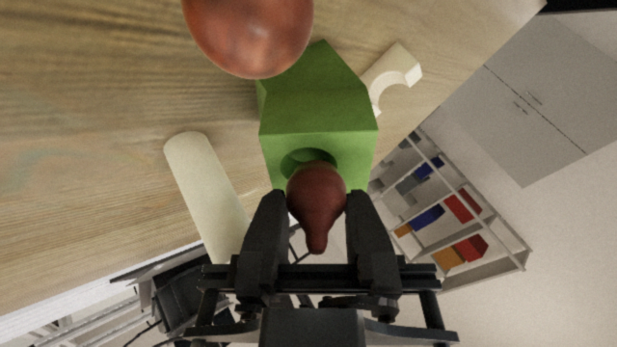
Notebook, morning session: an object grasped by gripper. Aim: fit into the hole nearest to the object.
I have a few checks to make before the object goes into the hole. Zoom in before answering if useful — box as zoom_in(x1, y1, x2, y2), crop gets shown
zoom_in(230, 120, 390, 280)
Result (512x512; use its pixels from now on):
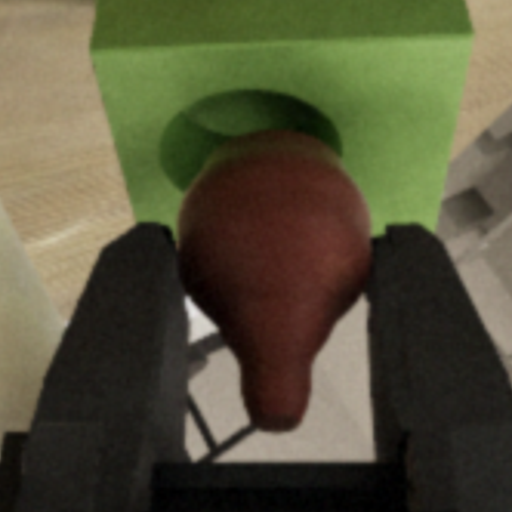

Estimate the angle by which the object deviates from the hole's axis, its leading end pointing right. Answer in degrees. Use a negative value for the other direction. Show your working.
Leading end at (273, 180)
30 mm back along its center line: (275, 330)
If it were straight, that would be at (276, 331)
The difference has a component of 1.6 px left
At about 6.63 px/mm, that's 1.6 / 6.63 = 0.2 mm
Its tail end leans asin(0.2 / 30) = 0° that way
Answer: 0

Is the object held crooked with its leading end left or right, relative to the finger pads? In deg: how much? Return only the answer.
left, 1 degree
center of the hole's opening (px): (250, 156)
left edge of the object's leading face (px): (199, 180)
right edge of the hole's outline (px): (342, 155)
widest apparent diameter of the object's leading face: 148 px
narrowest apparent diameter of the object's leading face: 98 px
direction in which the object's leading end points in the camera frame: [0.01, -0.75, 0.66]
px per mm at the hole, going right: 5.6
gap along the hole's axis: 5.4 mm
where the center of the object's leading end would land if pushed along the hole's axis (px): (272, 157)
